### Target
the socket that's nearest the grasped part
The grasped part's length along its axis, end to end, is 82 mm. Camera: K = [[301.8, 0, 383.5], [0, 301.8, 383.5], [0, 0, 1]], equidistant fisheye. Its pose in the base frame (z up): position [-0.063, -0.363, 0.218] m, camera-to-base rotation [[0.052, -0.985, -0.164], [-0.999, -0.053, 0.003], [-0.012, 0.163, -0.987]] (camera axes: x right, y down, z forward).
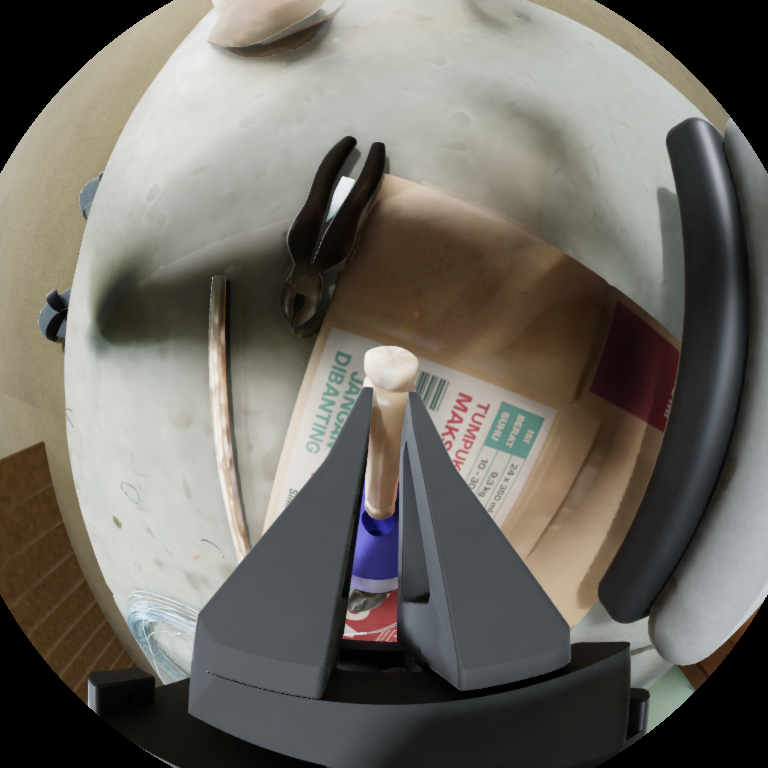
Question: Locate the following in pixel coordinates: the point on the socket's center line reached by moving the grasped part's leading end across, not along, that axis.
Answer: (378, 516)
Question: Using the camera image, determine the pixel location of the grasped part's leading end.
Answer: (379, 507)
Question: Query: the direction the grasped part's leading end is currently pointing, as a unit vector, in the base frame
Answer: [-0.91, 0.01, -0.42]
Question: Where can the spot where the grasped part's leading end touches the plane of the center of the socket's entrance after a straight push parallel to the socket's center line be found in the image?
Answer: (379, 511)
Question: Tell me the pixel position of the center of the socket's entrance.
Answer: (377, 520)
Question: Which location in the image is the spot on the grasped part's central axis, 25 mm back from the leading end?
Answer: (382, 476)
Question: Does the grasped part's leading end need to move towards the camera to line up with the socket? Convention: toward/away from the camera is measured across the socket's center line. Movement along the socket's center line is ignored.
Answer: yes
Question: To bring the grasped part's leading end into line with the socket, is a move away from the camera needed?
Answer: no
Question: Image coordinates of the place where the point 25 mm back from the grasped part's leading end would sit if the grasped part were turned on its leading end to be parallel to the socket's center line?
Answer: (380, 484)
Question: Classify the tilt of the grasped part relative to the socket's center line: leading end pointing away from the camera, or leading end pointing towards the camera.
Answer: towards
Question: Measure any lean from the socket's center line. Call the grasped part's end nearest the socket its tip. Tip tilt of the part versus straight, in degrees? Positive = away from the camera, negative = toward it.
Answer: -9.1°
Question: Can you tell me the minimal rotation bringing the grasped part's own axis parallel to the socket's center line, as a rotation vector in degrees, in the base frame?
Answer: [0, -9, 1]
